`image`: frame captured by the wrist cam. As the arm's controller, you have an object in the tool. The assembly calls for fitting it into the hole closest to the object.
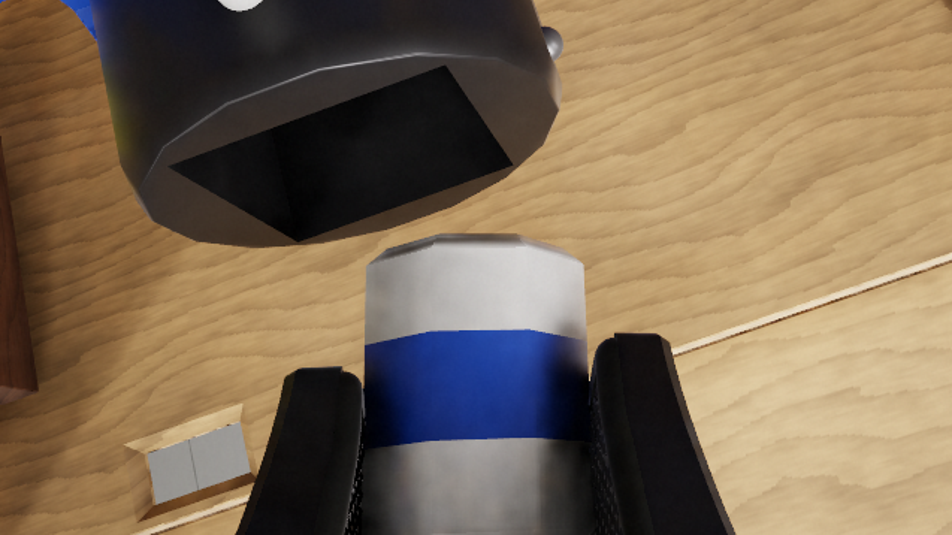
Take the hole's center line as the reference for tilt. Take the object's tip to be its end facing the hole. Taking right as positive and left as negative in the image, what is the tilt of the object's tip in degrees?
15°
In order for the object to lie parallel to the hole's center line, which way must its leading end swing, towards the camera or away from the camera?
Away
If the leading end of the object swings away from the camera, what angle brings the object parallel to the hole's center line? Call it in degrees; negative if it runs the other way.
2
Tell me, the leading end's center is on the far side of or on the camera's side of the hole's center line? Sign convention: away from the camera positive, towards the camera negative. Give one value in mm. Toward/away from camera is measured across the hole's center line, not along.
2.0
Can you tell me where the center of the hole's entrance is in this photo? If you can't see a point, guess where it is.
[361, 165]
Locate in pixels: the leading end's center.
[474, 257]
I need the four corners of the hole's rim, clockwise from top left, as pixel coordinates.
[165, 166], [446, 63], [514, 165], [297, 242]
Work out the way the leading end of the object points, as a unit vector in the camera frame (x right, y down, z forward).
[-0.04, -0.95, 0.30]
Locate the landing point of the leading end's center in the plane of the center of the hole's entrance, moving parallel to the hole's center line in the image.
[442, 151]
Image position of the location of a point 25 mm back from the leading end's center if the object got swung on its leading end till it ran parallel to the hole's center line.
[542, 489]
